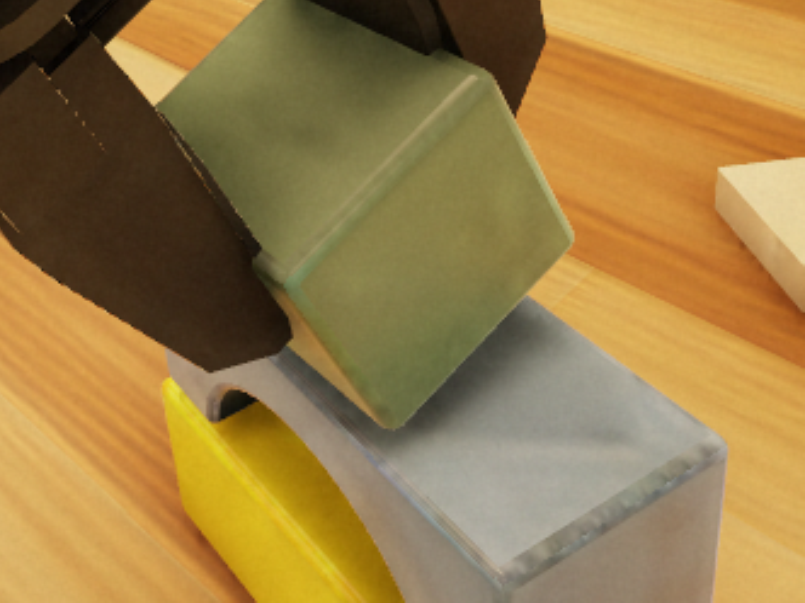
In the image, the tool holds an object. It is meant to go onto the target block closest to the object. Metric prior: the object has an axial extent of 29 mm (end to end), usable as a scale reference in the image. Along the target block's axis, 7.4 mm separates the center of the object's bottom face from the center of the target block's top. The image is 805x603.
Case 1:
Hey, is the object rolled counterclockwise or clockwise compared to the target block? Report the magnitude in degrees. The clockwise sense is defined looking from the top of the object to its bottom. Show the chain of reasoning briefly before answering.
Across its bottom, its midline runs from (298, 357) to (472, 177)
Matched to the target block, that would run from (294, 353) to (478, 180)
So it's rolled about 3° counterclockwise
Answer: 3° counterclockwise
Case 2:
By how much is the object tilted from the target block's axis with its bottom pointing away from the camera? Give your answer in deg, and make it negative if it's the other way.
14
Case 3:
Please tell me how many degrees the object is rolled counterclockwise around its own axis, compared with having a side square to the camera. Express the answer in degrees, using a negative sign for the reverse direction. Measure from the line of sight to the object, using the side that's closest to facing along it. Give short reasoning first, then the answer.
Across its bottom, its midline runs from (298, 357) to (472, 177)
Square to the camera, that would run from (274, 327) to (503, 203)
So it's rolled about 19° counterclockwise
Answer: 19
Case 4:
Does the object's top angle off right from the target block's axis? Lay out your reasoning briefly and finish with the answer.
Bottom at (386, 266)
20 mm back along its center line: (318, 163)
If it were straight, that would be at (376, 125)
The difference has a component of 60.4 px left
At about 10.13 px/mm, that's 60.4 / 10.13 = 6.0 mm
Its top leans asin(6.0 / 20) = 17° that way, so its bottom points right
Answer: No
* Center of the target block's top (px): (388, 312)
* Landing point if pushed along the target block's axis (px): (390, 314)
